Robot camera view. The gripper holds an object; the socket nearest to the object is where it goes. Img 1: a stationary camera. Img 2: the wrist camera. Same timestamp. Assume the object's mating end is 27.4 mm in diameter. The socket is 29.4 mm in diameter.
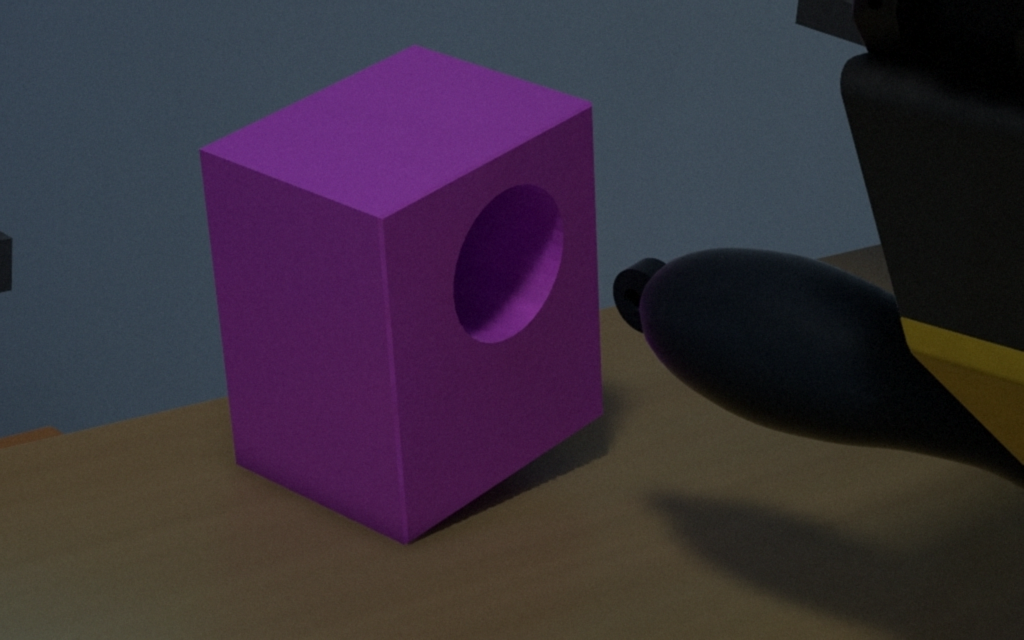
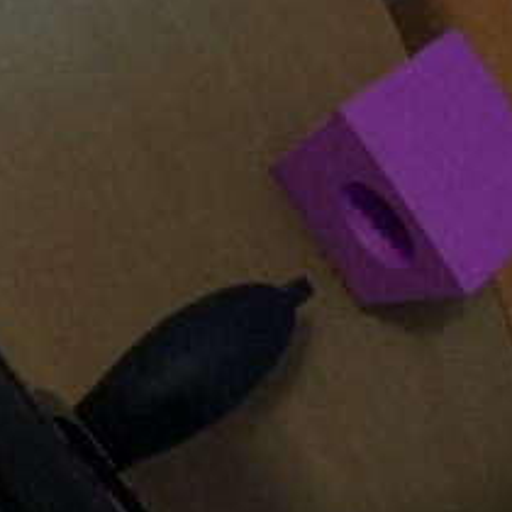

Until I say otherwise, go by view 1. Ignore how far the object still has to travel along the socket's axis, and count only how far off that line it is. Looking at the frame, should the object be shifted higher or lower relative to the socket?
Lower

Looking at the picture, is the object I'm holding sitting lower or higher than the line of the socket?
higher

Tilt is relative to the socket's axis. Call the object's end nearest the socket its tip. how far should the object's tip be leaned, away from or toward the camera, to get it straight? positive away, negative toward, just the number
-2°

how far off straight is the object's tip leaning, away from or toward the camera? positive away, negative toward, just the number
+2°

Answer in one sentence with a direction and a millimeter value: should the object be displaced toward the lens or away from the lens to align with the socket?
It should be displaced 3 mm away from the lens.

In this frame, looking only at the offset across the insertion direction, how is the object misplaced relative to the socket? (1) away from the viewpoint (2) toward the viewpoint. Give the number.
2

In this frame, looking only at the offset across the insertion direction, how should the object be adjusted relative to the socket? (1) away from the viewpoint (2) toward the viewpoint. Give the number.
1

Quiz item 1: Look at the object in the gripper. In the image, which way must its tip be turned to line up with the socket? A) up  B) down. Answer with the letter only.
A

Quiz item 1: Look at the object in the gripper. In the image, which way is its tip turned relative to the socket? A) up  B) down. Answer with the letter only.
B

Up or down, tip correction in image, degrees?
Up 2°
